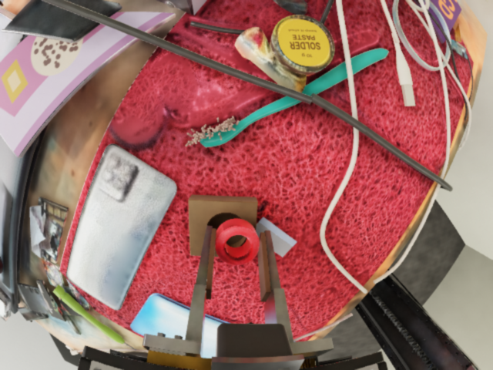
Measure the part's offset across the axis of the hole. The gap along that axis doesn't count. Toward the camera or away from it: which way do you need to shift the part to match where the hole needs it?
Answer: Toward
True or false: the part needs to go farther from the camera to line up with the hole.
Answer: False
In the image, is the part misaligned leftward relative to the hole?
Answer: No
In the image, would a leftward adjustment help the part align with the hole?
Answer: Yes
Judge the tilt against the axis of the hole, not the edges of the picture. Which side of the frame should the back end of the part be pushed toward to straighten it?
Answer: Left
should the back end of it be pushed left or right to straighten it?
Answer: left
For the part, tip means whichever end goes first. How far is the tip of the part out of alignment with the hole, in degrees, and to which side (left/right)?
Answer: 5 degrees, left
